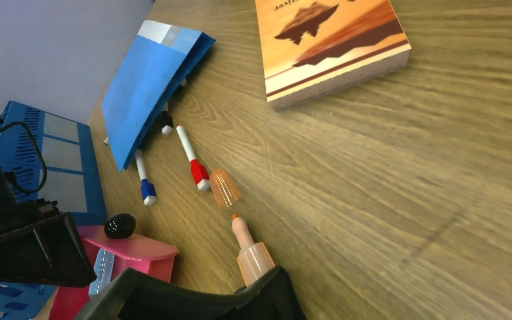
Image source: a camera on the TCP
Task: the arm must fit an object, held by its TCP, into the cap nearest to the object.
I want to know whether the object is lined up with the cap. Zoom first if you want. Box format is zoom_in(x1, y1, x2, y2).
zoom_in(180, 170, 280, 270)
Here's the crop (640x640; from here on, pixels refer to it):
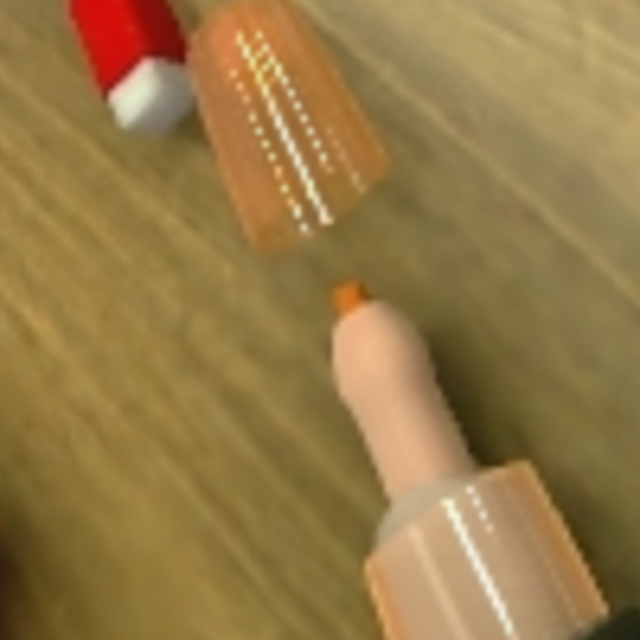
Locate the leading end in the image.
(344, 282)
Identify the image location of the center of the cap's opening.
(320, 205)
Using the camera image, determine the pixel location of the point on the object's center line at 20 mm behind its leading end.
(402, 414)
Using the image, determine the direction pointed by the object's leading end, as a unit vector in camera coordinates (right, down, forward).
[-0.45, -0.71, 0.54]
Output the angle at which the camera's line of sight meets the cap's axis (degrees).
67.2
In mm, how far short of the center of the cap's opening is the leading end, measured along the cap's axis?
13.4 mm
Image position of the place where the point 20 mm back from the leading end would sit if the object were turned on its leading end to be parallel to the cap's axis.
(407, 413)
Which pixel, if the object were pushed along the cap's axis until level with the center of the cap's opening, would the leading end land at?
(307, 204)
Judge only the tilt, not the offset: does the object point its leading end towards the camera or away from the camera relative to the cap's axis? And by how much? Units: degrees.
2.1 deg away
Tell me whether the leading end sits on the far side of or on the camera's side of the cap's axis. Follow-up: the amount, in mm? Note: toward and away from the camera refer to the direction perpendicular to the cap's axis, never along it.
Unclear from this view: somewhere between 11.0 mm to the camera's side and 1.0 mm to the camera's side. A closer look or another angle would help.
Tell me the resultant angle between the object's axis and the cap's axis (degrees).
2.6
